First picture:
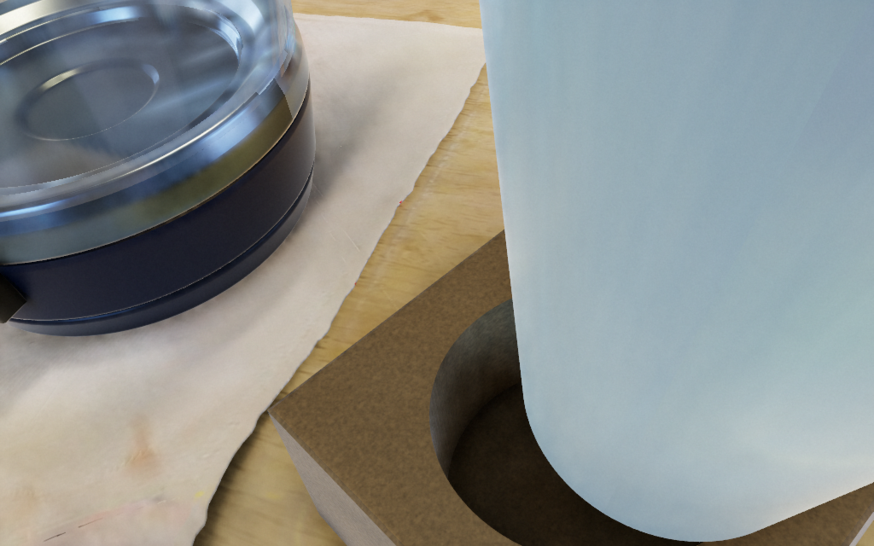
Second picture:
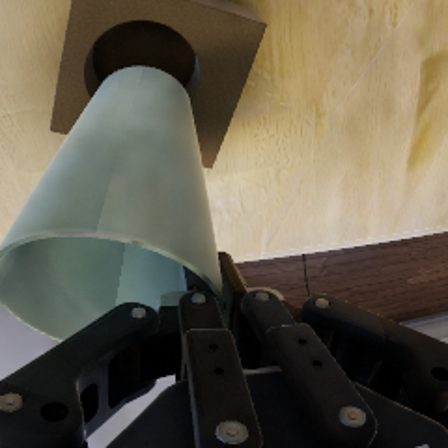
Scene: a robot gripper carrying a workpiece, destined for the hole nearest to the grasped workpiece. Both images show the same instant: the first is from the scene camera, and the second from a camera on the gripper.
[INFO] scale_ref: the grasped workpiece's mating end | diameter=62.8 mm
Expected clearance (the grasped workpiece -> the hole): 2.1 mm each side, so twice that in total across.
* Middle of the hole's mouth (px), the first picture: [592, 402]
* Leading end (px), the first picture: [669, 393]
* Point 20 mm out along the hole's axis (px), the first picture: [595, 341]
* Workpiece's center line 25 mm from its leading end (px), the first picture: [707, 321]
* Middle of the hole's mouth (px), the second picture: [141, 76]
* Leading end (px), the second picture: [142, 107]
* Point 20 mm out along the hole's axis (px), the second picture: [140, 88]
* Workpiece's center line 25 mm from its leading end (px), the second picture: [137, 133]
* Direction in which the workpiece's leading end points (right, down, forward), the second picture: [0.13, -0.73, 0.67]
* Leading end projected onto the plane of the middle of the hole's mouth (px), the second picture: [143, 99]
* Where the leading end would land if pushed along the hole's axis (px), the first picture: [663, 427]
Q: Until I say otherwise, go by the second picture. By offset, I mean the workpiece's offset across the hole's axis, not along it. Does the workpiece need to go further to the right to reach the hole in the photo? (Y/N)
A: N
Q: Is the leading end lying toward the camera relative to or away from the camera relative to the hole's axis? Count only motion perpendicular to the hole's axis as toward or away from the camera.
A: Away
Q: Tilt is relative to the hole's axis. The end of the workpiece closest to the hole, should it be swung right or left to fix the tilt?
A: It should be swung left.
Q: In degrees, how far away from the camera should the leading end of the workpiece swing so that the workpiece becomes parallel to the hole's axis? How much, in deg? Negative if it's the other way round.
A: 10.2
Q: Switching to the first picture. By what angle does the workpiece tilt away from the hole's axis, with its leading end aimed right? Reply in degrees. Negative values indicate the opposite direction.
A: -8.1
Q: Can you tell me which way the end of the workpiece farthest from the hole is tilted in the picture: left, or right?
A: Right
